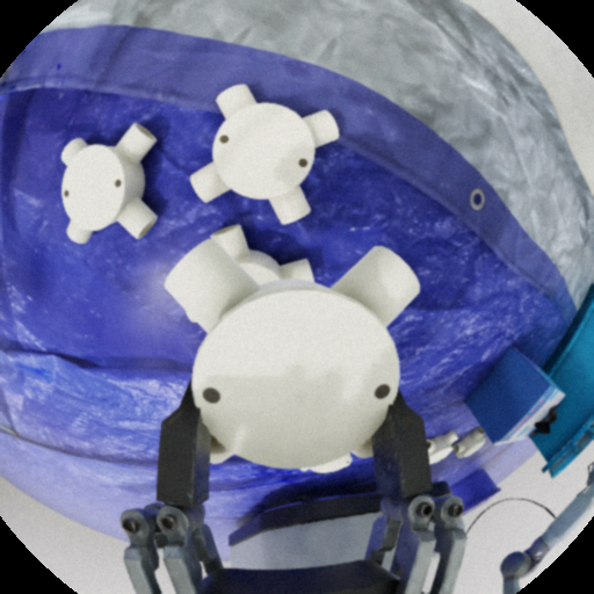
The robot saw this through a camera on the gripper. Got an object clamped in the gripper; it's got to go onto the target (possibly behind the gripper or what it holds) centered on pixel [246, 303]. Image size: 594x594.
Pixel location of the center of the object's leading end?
[290, 353]
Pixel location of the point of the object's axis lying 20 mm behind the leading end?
[295, 374]
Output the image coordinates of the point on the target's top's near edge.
[245, 261]
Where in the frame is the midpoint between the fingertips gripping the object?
[293, 341]
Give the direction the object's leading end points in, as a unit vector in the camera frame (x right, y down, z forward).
[-0.10, -0.16, 0.98]
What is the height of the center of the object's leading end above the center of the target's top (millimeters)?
85.2
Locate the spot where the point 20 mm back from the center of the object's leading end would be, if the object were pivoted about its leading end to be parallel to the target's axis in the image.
[296, 387]
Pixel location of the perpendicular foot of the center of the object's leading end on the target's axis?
[238, 388]
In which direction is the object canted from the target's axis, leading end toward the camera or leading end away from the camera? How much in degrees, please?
17.6° away
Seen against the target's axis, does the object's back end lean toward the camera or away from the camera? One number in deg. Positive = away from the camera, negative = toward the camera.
-17.6
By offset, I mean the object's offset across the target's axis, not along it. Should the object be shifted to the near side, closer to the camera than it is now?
No
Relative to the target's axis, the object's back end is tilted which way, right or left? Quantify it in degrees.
1.7° left
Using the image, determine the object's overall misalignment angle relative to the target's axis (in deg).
17.7
